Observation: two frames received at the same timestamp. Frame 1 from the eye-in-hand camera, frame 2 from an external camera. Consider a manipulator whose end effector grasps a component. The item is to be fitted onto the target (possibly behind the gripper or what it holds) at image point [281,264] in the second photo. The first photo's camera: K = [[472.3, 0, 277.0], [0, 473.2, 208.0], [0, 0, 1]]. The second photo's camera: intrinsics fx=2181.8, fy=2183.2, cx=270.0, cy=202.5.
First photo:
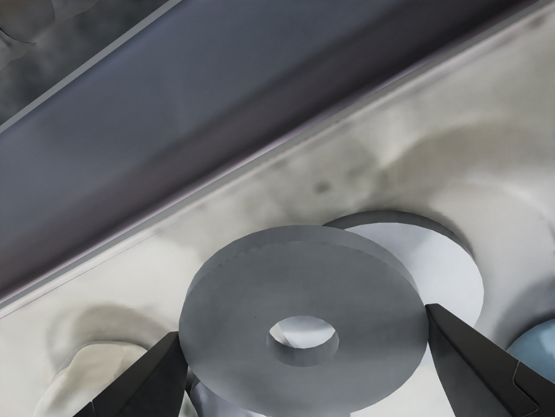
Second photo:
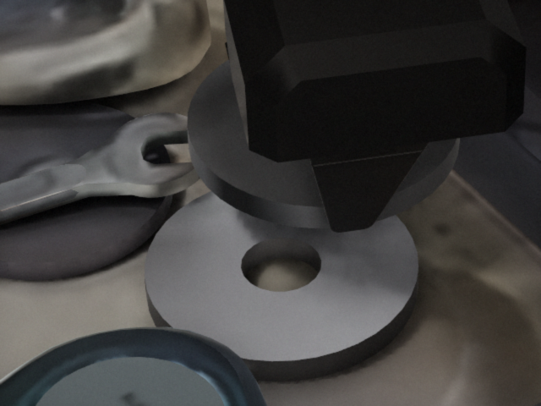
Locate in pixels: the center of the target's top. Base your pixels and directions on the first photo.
[377, 307]
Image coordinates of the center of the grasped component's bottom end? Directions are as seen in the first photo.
[302, 323]
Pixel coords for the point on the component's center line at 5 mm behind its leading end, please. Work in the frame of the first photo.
[302, 336]
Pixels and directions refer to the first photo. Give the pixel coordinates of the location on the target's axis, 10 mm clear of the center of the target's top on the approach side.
[381, 328]
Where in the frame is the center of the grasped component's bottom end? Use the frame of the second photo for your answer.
[323, 138]
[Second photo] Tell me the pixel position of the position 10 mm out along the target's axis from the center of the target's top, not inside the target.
[279, 236]
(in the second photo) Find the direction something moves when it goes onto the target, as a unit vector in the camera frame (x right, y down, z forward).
[0.04, 0.76, 0.65]
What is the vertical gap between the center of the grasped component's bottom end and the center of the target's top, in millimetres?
21 mm
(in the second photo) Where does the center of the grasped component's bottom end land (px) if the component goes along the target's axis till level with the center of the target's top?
[325, 196]
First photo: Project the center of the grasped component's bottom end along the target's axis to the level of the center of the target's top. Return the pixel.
[301, 279]
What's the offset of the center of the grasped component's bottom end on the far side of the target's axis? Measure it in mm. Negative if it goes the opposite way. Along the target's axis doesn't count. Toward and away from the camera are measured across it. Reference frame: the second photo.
+28
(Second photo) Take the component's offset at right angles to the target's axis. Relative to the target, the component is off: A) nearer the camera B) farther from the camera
B
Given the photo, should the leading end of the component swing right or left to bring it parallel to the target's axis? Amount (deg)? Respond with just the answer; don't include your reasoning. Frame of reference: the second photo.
right, 1°
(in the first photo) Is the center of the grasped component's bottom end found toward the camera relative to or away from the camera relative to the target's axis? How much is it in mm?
toward, 16 mm
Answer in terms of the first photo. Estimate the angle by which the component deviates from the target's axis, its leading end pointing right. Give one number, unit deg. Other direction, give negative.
-1
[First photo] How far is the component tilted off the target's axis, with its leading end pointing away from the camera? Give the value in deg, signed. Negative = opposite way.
+1
